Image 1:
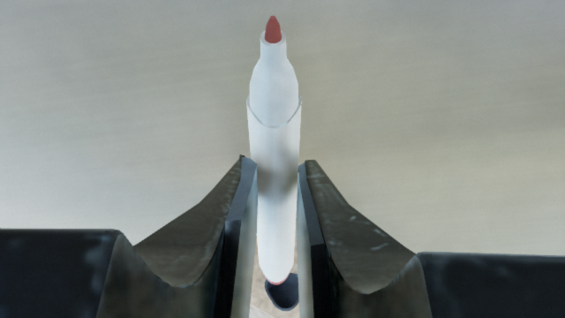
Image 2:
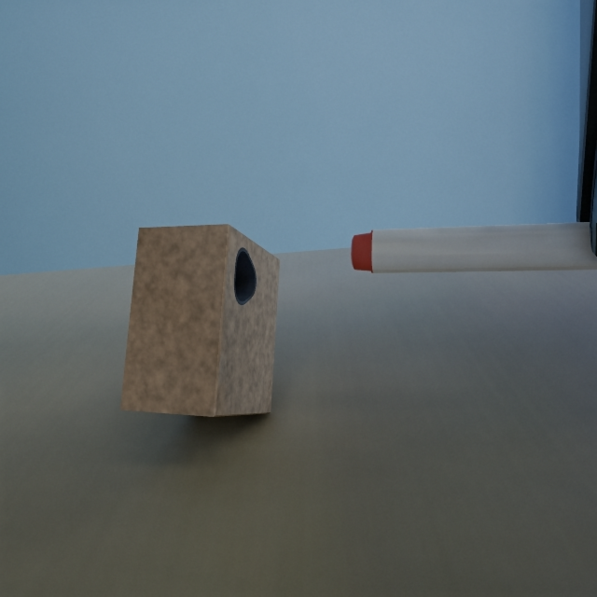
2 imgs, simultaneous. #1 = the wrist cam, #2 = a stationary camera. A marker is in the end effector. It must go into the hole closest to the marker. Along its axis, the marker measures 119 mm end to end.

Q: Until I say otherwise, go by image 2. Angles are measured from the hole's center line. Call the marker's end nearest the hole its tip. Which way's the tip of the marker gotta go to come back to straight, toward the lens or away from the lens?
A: Away

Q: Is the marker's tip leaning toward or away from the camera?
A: It's leaning toward the camera.

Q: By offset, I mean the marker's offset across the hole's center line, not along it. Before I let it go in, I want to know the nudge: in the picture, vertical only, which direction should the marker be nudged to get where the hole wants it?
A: Down

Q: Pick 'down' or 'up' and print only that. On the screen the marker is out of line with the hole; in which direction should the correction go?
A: down

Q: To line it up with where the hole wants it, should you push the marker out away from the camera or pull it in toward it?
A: Pull in
